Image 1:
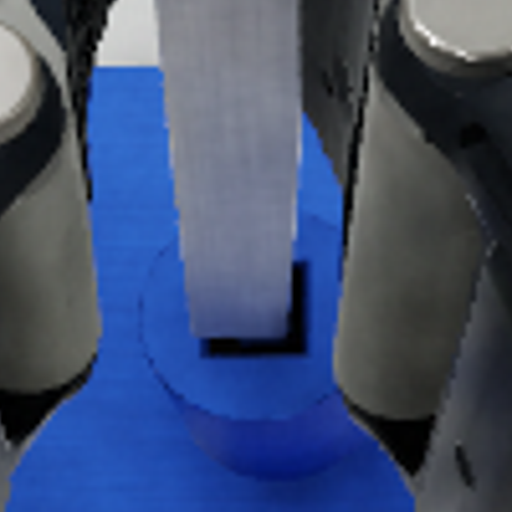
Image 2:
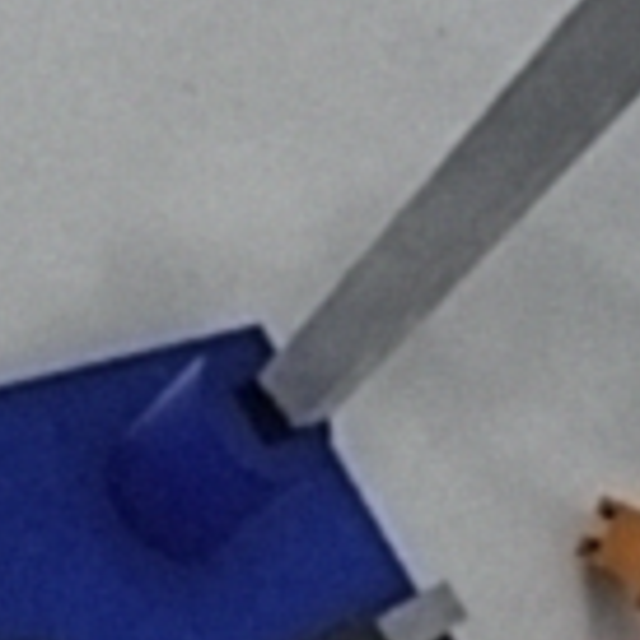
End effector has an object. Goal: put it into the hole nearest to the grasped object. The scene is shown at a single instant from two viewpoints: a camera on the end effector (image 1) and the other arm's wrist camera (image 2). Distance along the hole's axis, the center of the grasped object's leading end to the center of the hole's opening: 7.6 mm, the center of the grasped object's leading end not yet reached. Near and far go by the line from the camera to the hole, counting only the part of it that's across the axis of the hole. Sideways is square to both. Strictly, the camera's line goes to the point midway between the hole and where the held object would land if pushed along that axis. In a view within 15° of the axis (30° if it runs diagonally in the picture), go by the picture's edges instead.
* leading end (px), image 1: (238, 293)
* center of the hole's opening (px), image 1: (256, 309)
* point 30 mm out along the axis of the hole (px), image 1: (232, 238)
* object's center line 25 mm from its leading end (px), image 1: (237, 237)
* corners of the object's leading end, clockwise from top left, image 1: (191, 250), (285, 249), (287, 337), (191, 338)
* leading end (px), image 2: (295, 397)
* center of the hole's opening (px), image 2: (269, 408)
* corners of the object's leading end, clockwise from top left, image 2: (255, 377), (294, 365), (332, 416), (295, 430)
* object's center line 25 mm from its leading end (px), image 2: (367, 317)
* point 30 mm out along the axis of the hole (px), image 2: (359, 329)
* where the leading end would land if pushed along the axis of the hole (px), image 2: (273, 415)
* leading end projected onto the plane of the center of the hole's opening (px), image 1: (244, 310)

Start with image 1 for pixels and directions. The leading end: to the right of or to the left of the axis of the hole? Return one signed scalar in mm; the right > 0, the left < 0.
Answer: -2

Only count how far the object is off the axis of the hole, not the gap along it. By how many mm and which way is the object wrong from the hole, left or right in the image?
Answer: 2 mm left

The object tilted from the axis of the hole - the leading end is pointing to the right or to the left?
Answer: left

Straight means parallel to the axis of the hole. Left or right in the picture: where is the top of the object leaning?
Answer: Right

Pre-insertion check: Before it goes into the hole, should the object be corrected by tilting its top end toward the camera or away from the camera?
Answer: Its top end should be tilted 3.6° away from the camera.
